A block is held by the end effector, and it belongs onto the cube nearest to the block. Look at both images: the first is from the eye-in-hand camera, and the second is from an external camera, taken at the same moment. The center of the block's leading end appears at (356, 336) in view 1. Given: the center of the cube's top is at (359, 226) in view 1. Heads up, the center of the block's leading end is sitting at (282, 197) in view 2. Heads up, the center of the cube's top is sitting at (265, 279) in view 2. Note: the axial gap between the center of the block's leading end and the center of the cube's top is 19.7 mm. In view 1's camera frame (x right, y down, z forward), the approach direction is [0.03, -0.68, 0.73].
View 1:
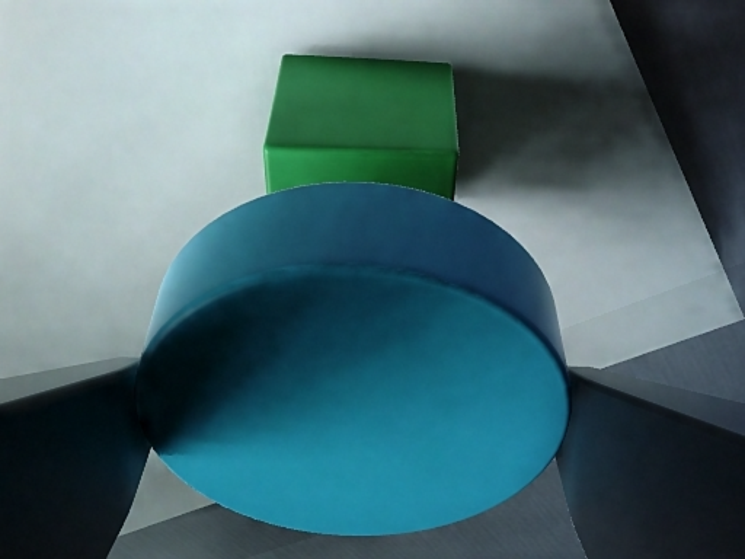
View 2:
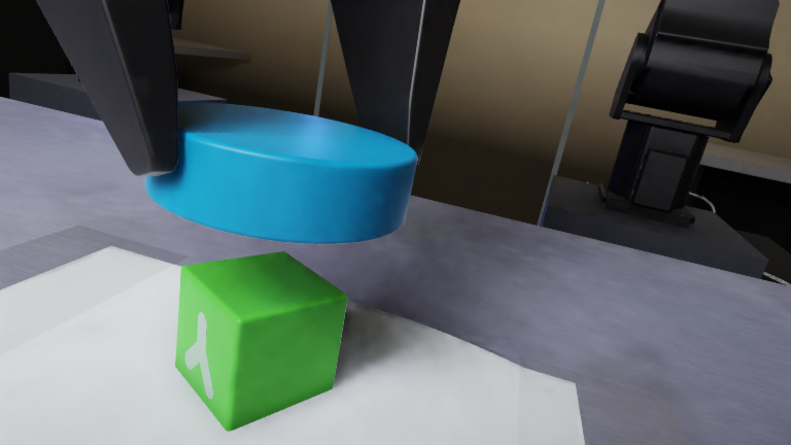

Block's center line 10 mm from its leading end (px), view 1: (354, 397)
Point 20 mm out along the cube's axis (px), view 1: (354, 326)
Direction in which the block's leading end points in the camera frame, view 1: [0.02, -0.69, 0.72]
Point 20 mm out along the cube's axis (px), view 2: (275, 193)
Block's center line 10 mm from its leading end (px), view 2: (288, 150)
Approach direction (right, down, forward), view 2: [-0.18, 0.94, 0.30]
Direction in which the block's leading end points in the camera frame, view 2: [-0.19, 0.94, 0.30]
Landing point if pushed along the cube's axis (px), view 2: (272, 283)
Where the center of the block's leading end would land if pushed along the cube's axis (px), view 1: (361, 238)
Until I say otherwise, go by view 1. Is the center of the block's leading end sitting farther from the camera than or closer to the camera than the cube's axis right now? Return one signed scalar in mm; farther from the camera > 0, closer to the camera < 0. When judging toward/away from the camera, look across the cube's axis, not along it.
+2.3
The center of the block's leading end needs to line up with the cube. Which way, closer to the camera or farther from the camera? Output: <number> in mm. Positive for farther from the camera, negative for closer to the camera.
-2.3
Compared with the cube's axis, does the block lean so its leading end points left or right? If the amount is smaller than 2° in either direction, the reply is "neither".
neither
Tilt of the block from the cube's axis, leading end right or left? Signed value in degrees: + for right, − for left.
-0.6
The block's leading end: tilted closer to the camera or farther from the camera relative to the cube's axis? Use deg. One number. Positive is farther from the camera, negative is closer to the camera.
-0.4
